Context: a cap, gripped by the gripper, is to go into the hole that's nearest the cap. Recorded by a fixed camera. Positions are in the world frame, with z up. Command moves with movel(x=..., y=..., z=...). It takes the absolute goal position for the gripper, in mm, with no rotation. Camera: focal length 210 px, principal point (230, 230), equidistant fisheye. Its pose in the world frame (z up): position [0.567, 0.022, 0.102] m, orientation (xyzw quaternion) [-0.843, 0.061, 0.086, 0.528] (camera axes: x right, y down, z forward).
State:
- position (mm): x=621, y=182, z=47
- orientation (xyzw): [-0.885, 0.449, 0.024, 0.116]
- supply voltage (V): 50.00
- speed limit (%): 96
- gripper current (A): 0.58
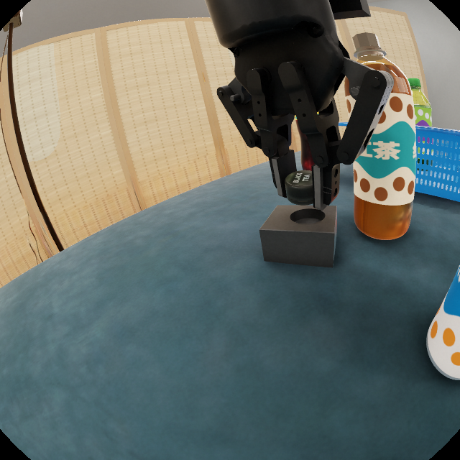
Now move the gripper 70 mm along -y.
movel(x=621, y=112, z=47)
